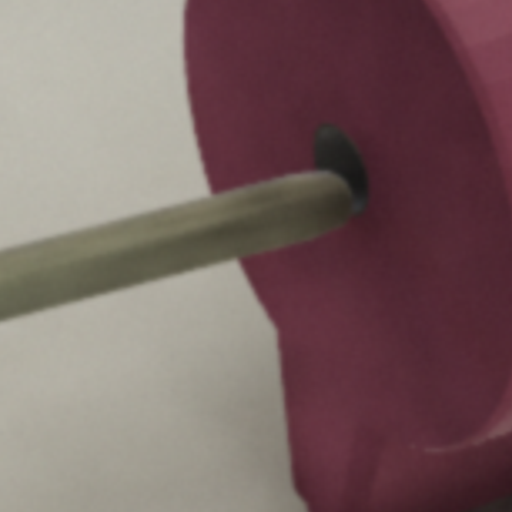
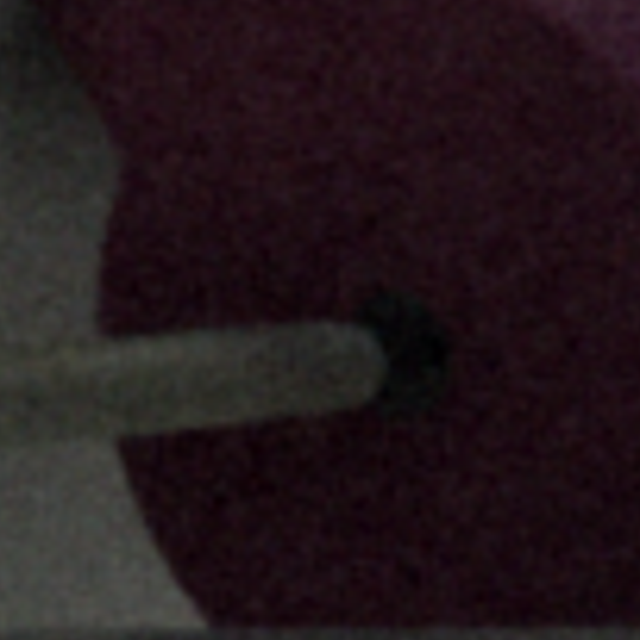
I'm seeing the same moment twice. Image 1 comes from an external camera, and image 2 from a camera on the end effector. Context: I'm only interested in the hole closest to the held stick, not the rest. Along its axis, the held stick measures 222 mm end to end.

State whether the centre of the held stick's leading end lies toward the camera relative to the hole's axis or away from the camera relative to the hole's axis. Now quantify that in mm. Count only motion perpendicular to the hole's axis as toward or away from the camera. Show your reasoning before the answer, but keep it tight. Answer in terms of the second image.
The second image: leading end at (360, 362), hole at (397, 355)
The first image: leading end at (343, 196), hole at (341, 169)
Let g be the gap along the axis, d the offset away from the second image's camera, and s the offset downward in the second image
s ≈ 0.1 mm
In the second image it looks 1.9 mm out along the axis: 0.6 g + 0.8 d = 1.9
In the first image it looks 0.5 mm out along the axis: 0.88 g - 0.11 d - 0.46 s = 0.5
Solving: g = 0.8 mm, d = 1.7 mm
So: away, 1.7 mm

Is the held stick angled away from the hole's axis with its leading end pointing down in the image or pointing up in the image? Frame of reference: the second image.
down

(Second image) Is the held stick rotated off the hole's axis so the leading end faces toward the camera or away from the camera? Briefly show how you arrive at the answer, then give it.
If it were straight, the held stick would be seen about 37° from end-on
It's seen about 33° from end-on
Its rear end leans 37 - 33 = 4° toward the camera, so its leading end points away from the camera
So: away
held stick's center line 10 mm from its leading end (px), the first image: (210, 230)
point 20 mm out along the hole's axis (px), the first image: (86, 257)
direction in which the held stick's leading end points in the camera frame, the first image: [0.95, -0.23, 0.20]
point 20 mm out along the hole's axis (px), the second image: (150, 396)
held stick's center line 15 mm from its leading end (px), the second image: (195, 379)
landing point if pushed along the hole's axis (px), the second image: (369, 361)
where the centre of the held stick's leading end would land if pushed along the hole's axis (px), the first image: (353, 192)

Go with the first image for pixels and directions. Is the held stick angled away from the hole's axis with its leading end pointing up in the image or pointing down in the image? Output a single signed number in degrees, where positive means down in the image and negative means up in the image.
4

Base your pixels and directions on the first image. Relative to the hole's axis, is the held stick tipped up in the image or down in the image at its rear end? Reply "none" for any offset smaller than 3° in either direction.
up
